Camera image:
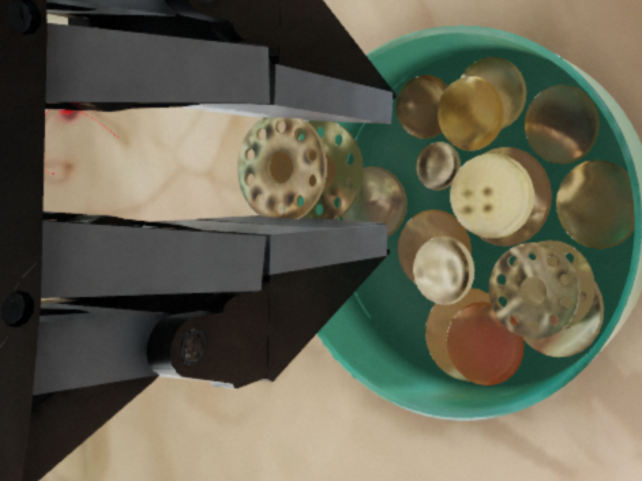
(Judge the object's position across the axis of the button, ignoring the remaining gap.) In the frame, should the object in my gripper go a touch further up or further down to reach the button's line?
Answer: down

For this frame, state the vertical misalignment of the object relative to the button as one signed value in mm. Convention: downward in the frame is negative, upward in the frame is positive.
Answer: +7.1 mm

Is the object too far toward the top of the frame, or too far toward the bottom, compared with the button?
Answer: Too far toward the top

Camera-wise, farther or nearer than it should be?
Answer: Nearer

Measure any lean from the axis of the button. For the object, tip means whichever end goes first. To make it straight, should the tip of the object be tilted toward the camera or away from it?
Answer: The tip should be tilted 4° away from the camera.

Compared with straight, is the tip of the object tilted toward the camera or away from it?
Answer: The tip is tilted 4° toward the camera.
